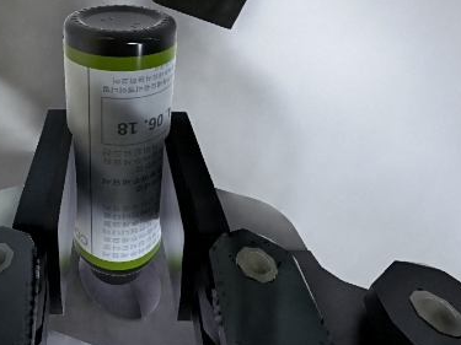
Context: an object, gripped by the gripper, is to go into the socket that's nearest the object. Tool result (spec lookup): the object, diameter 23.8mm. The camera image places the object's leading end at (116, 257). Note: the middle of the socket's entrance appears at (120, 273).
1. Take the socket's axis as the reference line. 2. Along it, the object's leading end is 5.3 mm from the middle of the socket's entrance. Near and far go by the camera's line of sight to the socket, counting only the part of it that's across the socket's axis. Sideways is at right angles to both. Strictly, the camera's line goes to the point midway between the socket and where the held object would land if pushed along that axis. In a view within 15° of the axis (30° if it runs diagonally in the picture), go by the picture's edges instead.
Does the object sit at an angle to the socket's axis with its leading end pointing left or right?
Right
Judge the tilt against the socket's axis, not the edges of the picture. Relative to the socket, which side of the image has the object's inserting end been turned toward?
Right
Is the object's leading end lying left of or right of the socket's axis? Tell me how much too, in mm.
Left, 2.9 mm
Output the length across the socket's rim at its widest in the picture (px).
94 px
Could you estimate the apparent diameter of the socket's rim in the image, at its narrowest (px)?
71 px
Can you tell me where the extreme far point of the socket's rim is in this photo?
(135, 243)
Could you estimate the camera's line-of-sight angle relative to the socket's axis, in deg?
41.0°
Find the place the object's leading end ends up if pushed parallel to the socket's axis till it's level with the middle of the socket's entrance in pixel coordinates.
(109, 269)
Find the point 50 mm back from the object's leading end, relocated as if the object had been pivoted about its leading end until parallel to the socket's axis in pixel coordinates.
(189, 113)
